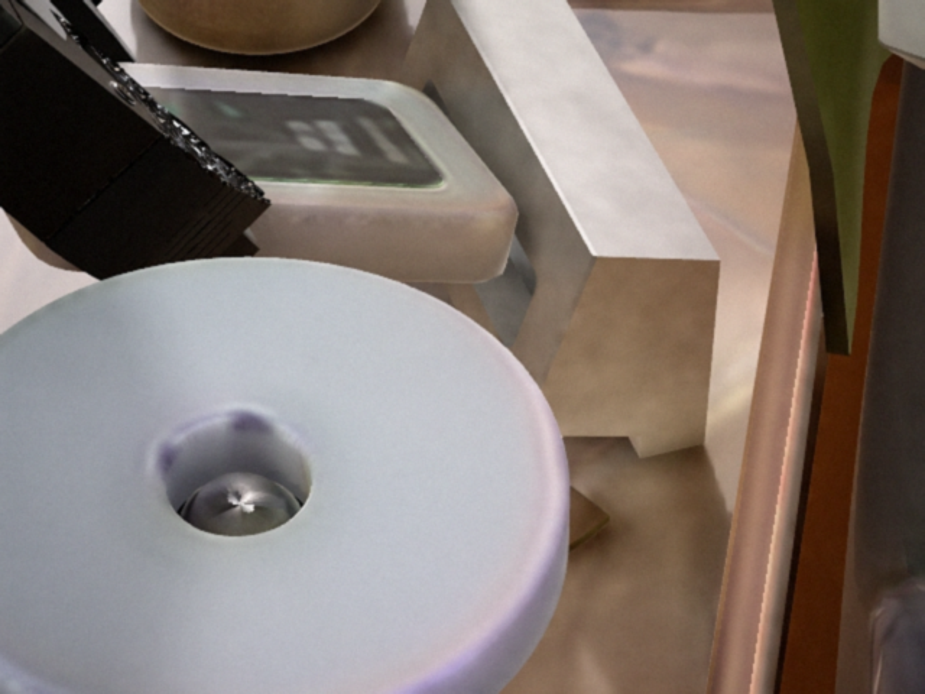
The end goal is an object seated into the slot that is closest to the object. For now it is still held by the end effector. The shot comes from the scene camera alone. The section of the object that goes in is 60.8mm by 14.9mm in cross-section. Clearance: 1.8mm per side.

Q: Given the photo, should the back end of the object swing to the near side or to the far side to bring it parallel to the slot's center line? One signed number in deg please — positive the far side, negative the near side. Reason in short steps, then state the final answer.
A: Leading end at [469, 179]
30 mm back along its center line: [328, 172]
If it were straight, that would be at [328, 173]
The difference has a component of 0.4 px to the far side
At about 2.18 px/mm, that's 0.4 / 2.18 = 0.2 mm
Its back end leans asin(0.2 / 30) = 0° that way
Answer: 0
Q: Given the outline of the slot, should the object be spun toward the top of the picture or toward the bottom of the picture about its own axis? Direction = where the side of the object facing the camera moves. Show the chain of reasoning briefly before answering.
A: Across its leading end, its midline runs from [460, 211] to [477, 147]
Matched to the slot, that would run from [457, 207] to [480, 150]
So it's rolled about 11° toward the top of the picture
Answer: down
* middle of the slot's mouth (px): [468, 211]
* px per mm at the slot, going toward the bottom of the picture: 5.1
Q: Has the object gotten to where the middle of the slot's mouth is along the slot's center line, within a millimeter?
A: yes
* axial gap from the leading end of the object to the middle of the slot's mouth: 0.5 mm
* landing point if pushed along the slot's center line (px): [471, 179]
